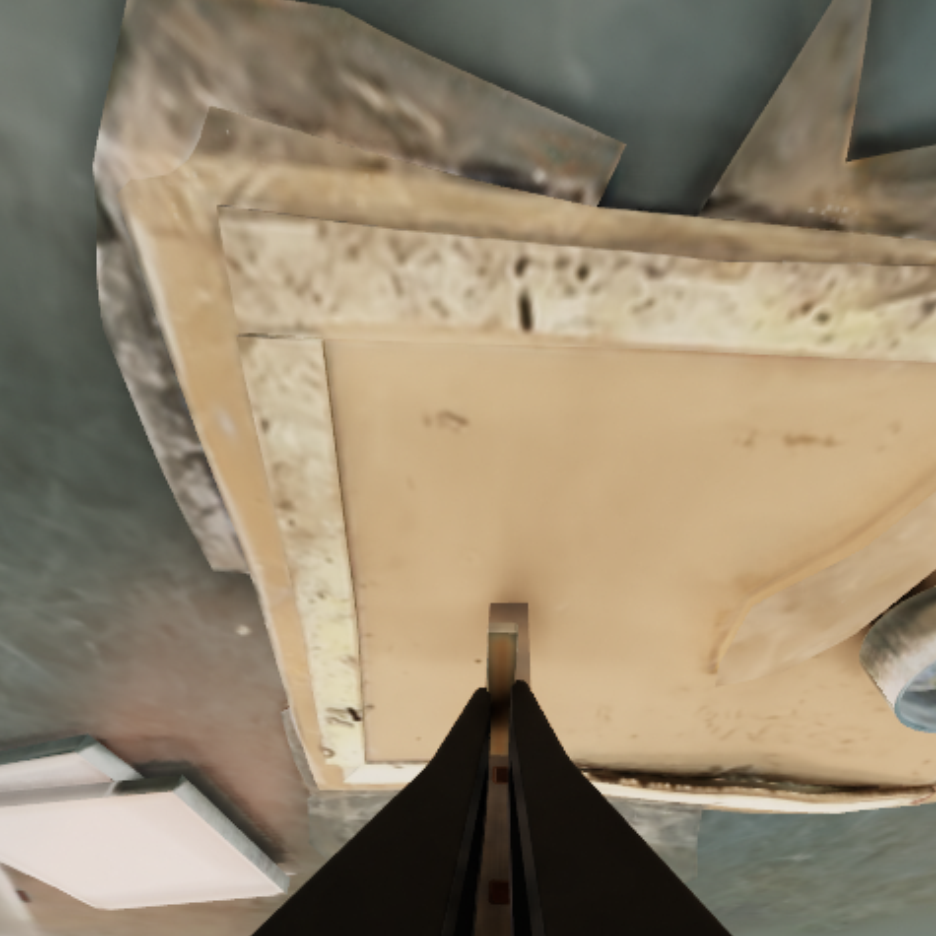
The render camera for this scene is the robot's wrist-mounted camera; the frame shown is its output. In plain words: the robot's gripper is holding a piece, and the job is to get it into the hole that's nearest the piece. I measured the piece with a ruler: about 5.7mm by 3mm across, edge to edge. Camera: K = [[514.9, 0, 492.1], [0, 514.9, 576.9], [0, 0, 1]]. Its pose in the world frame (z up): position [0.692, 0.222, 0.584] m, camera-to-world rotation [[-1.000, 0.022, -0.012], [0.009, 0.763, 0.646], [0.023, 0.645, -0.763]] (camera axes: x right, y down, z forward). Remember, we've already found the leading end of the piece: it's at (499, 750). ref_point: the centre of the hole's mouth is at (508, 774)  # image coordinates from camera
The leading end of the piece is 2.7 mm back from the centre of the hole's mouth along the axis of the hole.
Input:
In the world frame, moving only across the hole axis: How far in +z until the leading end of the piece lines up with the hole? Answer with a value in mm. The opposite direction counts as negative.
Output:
+5
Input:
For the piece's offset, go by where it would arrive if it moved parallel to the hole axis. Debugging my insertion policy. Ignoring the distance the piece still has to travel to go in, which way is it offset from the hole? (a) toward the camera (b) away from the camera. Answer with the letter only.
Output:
b
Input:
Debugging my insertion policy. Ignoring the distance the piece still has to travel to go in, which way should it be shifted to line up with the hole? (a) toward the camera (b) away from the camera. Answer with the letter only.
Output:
a
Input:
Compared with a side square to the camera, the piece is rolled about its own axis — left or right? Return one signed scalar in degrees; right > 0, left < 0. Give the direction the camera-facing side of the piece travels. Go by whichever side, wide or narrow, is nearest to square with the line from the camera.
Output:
+1
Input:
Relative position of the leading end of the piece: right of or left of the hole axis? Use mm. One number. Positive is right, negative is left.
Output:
-2
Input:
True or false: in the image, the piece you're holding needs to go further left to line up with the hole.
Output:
False
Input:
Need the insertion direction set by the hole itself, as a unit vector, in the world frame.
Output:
[0.01, 1.00, 0.00]
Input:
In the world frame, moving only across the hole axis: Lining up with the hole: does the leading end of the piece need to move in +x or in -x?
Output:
-x
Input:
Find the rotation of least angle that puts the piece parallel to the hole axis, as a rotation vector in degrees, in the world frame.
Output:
[1, 0, 1]
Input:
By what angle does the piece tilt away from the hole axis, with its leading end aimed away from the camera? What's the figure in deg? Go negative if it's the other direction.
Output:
+1
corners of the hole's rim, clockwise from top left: (495, 767), (521, 768), (521, 782), (494, 781)
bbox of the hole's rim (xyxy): [494, 767, 521, 782]
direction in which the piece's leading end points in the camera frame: [-0.01, 0.75, 0.66]
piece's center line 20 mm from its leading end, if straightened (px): (499, 700)
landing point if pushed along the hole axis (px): (499, 756)
